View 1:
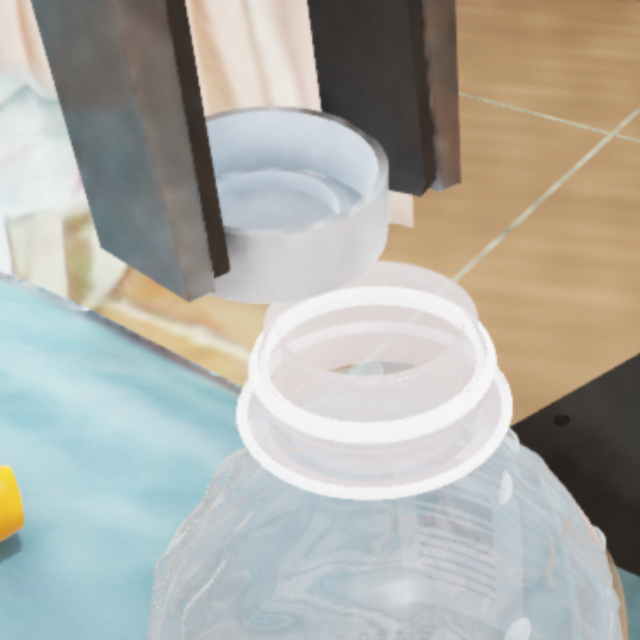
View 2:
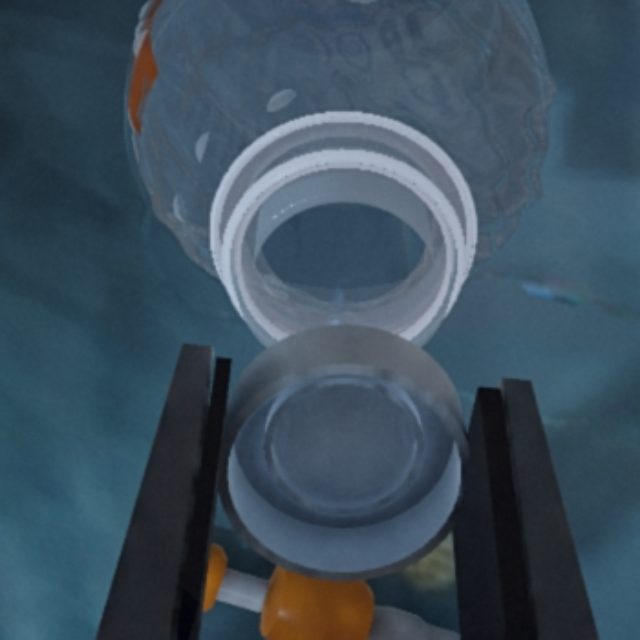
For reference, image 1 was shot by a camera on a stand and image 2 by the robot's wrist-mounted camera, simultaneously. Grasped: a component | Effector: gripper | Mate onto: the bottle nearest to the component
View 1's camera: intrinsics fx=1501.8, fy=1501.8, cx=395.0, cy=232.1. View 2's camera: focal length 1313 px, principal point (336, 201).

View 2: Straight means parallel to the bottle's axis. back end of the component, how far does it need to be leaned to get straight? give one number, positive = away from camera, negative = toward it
+4°

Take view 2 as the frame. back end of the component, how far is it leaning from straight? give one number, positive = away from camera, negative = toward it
-4°

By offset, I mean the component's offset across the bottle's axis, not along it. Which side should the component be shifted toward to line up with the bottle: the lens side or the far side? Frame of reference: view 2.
the lens side
